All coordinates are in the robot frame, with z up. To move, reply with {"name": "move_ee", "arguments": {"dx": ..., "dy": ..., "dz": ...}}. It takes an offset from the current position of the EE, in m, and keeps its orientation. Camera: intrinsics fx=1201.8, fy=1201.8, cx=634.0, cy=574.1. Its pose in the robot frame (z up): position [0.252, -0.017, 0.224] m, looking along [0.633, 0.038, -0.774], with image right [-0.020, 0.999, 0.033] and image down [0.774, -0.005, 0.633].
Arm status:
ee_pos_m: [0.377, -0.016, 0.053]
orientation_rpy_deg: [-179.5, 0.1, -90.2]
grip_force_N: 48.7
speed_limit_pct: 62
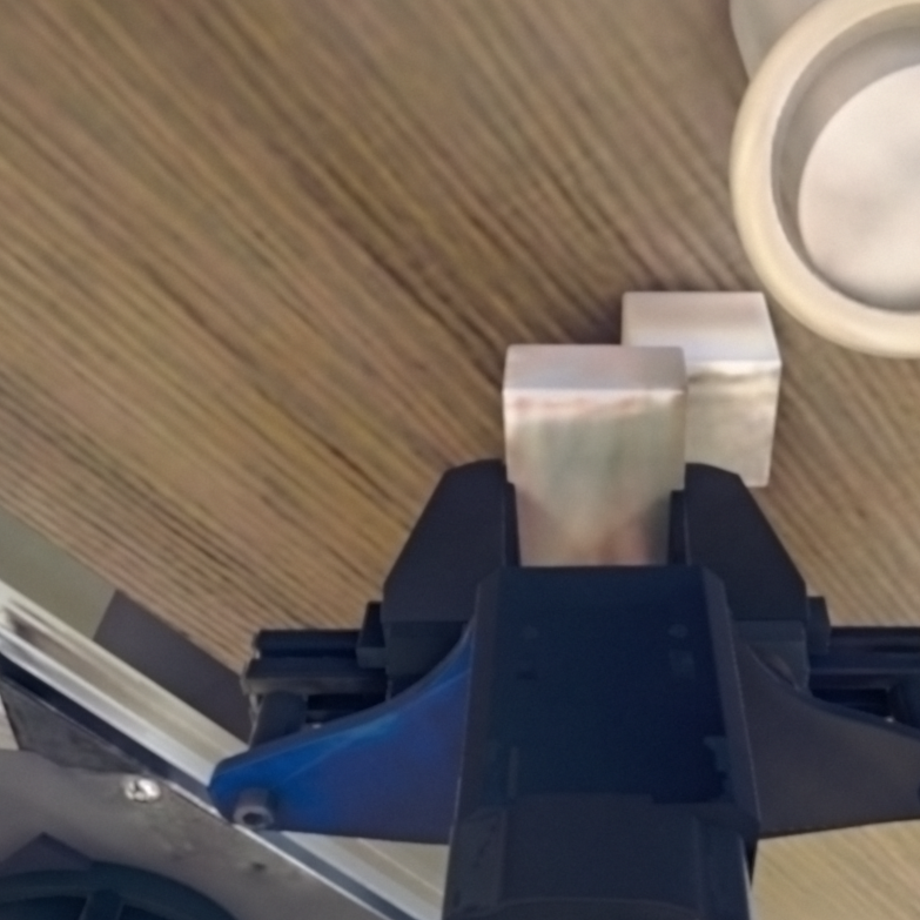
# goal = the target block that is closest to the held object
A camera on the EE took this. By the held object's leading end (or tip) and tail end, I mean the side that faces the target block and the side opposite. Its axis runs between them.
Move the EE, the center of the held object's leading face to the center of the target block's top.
{"name": "move_ee", "arguments": {"dx": -0.002, "dy": 0.020, "dz": -0.018}}
